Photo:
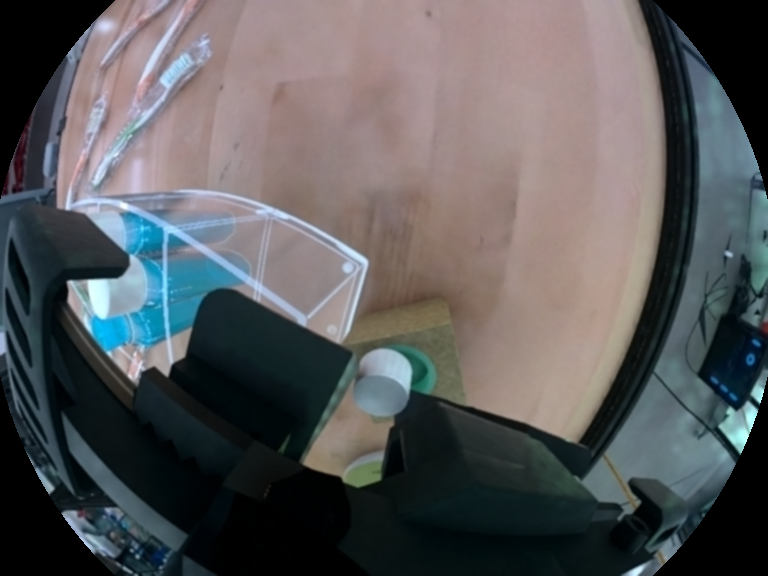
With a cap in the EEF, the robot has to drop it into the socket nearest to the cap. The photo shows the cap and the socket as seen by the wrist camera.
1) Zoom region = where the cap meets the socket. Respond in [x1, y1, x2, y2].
[280, 300, 450, 470]
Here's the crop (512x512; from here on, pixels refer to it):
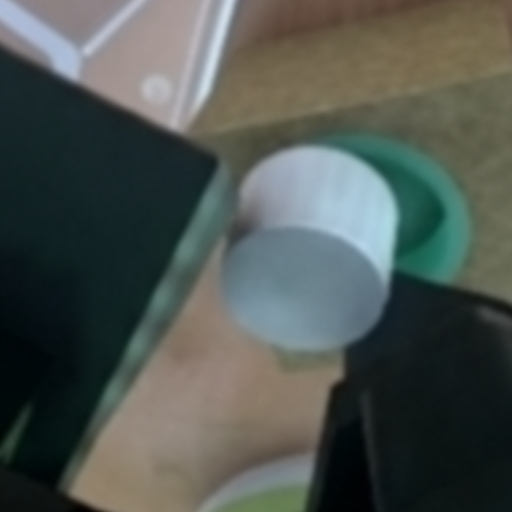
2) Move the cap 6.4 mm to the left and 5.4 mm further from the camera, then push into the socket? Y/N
No. That move goes the wrong way. Move the cap 6.4 mm to the right and 5.4 mm further from the camera. Then slide it straight in.
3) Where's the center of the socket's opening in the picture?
(356, 232)
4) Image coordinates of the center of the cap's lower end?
(317, 213)
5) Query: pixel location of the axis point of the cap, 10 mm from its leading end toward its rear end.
(308, 254)
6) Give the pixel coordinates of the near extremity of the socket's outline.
(373, 154)
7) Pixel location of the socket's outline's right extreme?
(447, 248)
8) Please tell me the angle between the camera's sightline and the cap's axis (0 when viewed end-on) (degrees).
36
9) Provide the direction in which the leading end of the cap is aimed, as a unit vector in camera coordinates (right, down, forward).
[0.12, -0.31, 0.94]
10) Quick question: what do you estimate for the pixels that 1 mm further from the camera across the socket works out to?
5.2
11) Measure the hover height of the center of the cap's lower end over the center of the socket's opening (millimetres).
4.7
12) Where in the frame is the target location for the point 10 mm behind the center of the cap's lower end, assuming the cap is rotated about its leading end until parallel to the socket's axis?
(307, 253)
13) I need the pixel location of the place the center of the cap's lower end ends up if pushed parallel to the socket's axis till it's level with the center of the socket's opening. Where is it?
(321, 196)
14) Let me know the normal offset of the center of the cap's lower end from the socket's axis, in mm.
8.4
